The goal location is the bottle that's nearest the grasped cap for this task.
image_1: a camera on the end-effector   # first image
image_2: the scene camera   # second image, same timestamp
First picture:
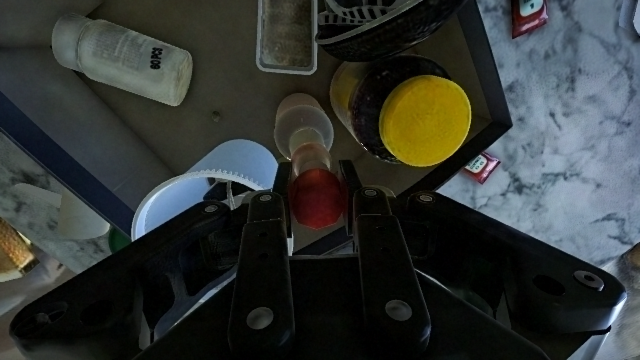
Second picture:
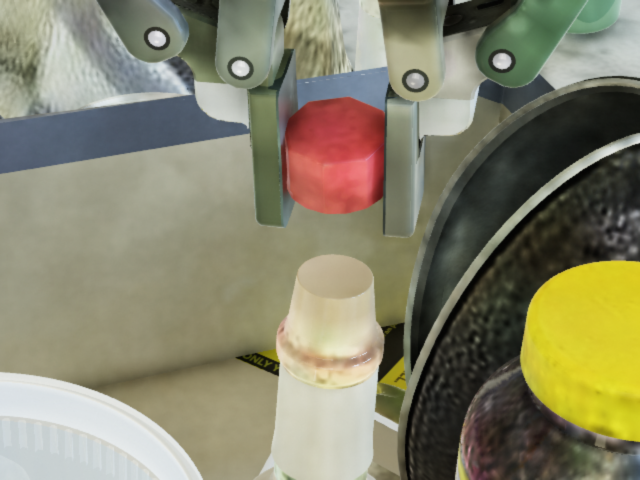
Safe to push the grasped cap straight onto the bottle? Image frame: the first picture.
Not yet. Tilt the grasped cap's rear end 4.7° right and 6.5° closer to the camera, pivoting on its leading end. Move the grasped cap 0.0025 m farther from the camera. Then push it straight on.
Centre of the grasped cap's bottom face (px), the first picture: [316, 190]
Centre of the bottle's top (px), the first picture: [314, 175]
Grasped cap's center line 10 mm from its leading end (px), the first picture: [317, 202]
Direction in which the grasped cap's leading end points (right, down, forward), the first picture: [-0.05, -0.51, 0.86]
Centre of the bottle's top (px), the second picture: [335, 276]
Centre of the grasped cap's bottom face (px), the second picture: [338, 179]
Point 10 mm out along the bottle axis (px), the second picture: [337, 241]
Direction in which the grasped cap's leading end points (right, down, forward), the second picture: [0.03, 0.75, 0.66]
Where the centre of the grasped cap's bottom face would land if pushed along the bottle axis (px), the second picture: [331, 269]
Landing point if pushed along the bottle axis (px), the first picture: [312, 171]
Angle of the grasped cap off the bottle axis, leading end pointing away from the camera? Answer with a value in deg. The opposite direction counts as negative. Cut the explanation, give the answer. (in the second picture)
6.7
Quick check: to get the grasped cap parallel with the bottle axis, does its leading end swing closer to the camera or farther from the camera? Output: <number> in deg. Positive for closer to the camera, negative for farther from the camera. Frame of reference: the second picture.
6.7
